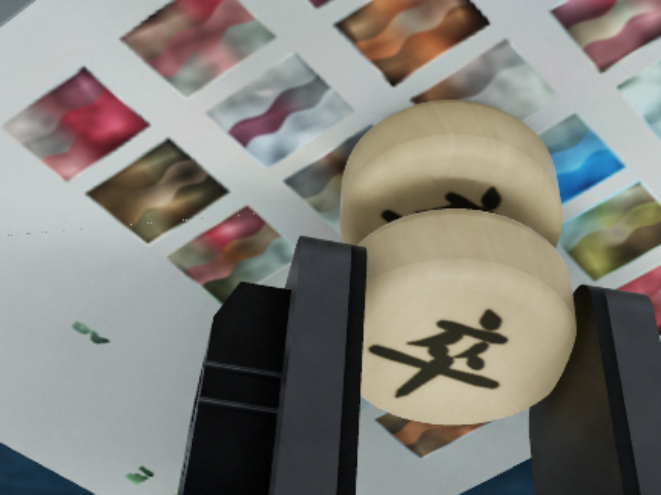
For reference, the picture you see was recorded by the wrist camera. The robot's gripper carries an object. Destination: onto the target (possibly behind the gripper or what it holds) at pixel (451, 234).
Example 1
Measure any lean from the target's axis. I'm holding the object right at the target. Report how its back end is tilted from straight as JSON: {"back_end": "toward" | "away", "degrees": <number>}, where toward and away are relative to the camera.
{"back_end": "away", "degrees": 5}

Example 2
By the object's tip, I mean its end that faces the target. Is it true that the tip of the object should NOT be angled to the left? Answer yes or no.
no
